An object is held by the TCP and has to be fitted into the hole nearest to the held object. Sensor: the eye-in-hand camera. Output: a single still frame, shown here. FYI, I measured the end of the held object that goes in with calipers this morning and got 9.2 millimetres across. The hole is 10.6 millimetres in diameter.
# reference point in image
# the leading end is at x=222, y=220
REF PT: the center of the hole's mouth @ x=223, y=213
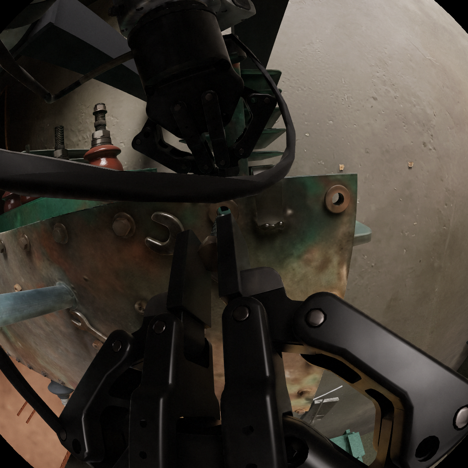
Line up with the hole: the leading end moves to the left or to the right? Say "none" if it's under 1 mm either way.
none
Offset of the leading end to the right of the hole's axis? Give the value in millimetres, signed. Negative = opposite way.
0
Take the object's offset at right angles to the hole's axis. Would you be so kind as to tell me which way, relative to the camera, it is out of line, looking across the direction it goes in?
Toward the camera
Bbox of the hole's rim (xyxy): [216, 206, 230, 220]
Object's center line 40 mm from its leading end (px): x=216, y=250
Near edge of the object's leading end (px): x=223, y=214
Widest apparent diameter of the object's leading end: 15 px
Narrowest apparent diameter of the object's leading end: 13 px
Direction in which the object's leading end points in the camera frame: [0.02, -0.39, 0.92]
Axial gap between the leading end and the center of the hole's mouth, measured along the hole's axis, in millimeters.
Hard to tell from this far: probably 27 to 45 mm. A closer look would settle it.
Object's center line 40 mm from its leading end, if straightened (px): x=215, y=248
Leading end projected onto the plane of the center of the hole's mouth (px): x=225, y=208
